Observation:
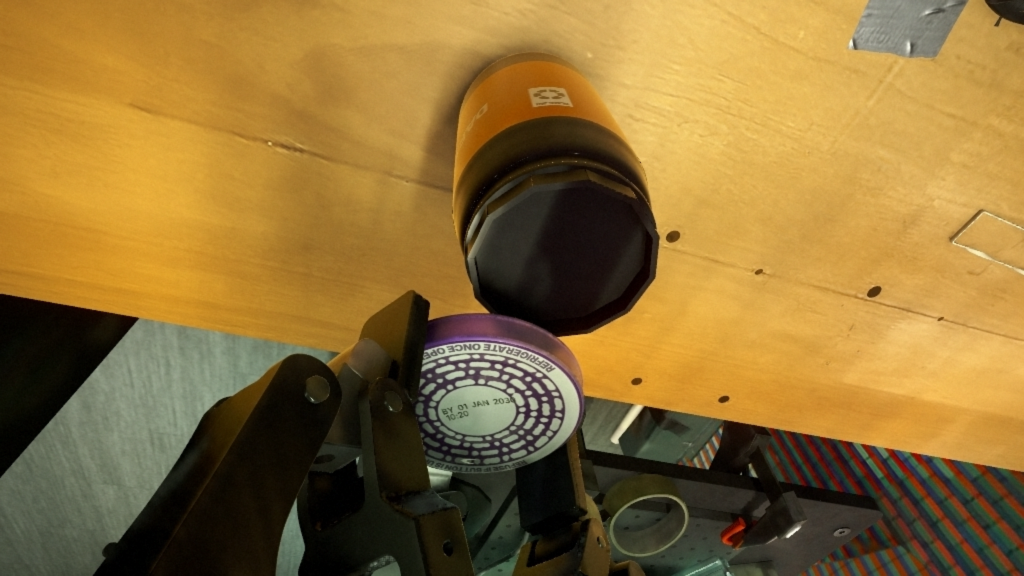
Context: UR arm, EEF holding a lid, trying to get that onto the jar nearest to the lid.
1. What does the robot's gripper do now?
Shift the lid 31 mm to the right and 31 mm nearer to the camera. Then guide it straight on.
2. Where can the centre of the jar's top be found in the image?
[564, 268]
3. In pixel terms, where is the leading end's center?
[477, 390]
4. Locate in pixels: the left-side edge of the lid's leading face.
[373, 399]
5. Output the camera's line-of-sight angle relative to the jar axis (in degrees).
37 deg
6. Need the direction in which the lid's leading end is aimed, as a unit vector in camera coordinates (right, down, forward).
[-0.04, -0.62, 0.78]
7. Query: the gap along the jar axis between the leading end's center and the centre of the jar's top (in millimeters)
19 mm
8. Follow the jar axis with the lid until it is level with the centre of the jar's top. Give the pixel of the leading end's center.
[477, 349]
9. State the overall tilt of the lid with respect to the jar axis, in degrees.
1 deg
